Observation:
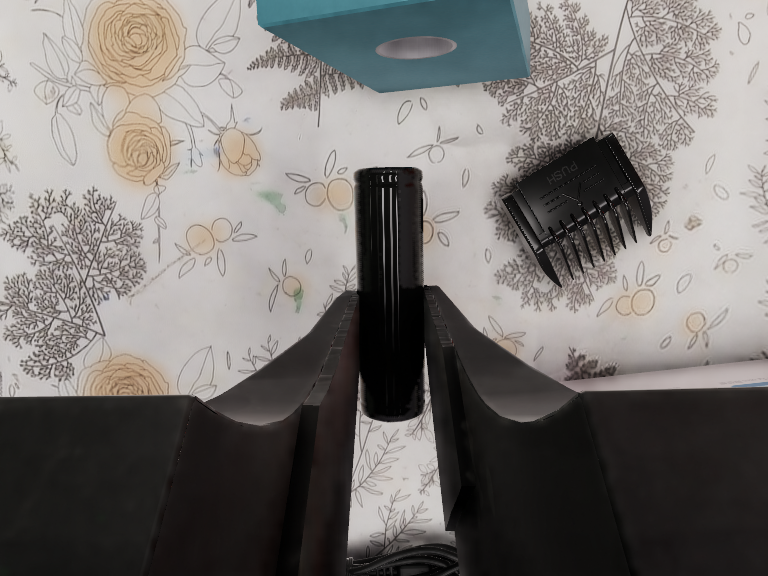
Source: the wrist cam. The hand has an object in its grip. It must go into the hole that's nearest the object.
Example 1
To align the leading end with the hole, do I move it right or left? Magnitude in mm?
Right, 8.8 mm

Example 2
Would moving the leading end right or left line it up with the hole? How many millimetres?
Right, 8.8 mm

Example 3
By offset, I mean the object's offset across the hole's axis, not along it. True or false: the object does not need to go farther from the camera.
False

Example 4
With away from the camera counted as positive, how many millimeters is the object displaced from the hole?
-15.4 mm

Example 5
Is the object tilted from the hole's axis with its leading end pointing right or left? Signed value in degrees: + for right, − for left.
1

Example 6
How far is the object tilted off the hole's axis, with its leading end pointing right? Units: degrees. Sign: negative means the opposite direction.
1
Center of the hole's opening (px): (415, 48)
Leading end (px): (387, 168)
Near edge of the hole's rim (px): (416, 37)
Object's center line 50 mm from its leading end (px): (391, 353)
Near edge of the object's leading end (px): (386, 166)
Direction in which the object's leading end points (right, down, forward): [-0.02, -0.99, -0.16]
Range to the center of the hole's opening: 16.5 cm

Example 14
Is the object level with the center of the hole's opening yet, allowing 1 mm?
No
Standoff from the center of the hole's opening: 33.4 mm
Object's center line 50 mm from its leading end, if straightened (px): (395, 352)
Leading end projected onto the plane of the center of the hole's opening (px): (382, 33)
